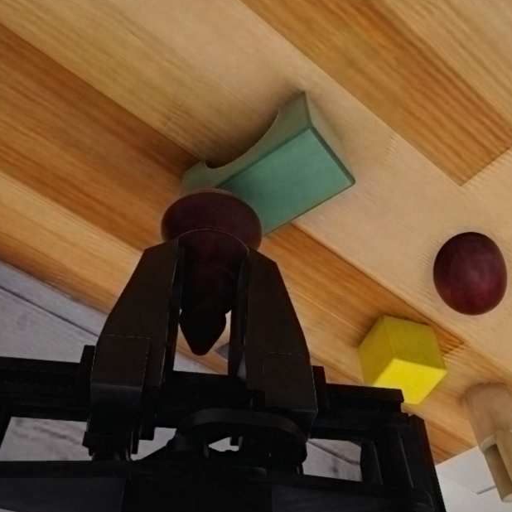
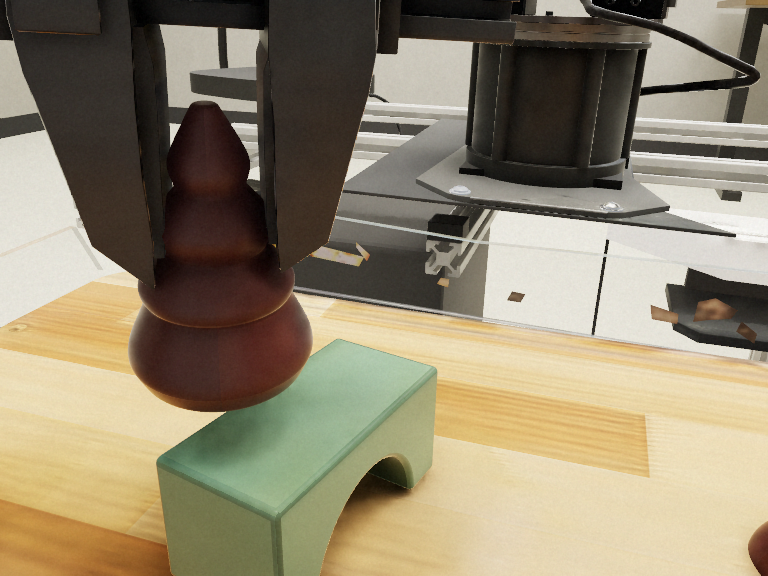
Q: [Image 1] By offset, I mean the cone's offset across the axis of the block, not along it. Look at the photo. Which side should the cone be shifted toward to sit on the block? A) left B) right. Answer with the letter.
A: B

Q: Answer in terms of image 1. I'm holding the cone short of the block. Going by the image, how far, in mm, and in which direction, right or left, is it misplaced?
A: 17.6 mm, left

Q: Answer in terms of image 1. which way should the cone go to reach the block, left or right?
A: right

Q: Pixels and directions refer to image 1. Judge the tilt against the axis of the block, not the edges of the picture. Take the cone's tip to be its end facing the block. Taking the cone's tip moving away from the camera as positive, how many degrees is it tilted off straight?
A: -7°

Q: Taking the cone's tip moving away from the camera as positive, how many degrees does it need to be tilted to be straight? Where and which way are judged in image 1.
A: 7°

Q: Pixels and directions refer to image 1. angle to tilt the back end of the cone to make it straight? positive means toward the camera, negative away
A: +7°
